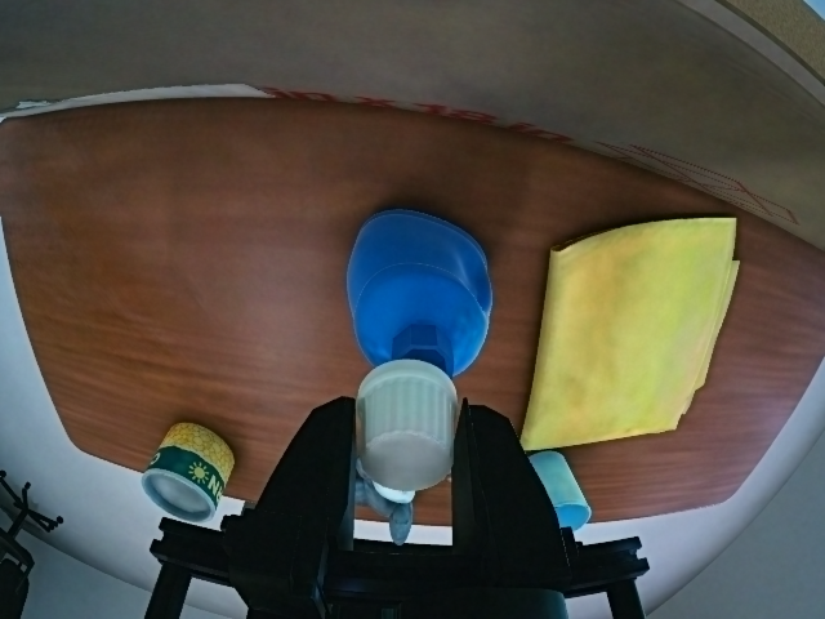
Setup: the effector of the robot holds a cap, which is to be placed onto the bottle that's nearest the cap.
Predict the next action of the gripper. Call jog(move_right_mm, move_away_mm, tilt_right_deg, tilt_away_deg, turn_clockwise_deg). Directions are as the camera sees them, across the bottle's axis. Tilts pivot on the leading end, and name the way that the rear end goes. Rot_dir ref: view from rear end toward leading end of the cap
jog(4.3, 4.7, 0, 0, 0)
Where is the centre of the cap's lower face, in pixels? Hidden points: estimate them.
[407, 397]
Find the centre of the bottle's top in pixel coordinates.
[422, 371]
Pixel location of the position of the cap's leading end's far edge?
[408, 432]
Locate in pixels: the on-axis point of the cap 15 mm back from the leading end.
[406, 437]
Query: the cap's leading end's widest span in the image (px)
98
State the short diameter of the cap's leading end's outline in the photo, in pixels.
75
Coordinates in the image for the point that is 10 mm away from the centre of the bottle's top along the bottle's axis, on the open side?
[422, 391]
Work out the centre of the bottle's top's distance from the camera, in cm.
12.3 cm
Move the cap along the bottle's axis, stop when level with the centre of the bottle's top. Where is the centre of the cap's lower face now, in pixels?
[407, 359]
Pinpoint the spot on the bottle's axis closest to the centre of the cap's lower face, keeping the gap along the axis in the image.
[423, 410]
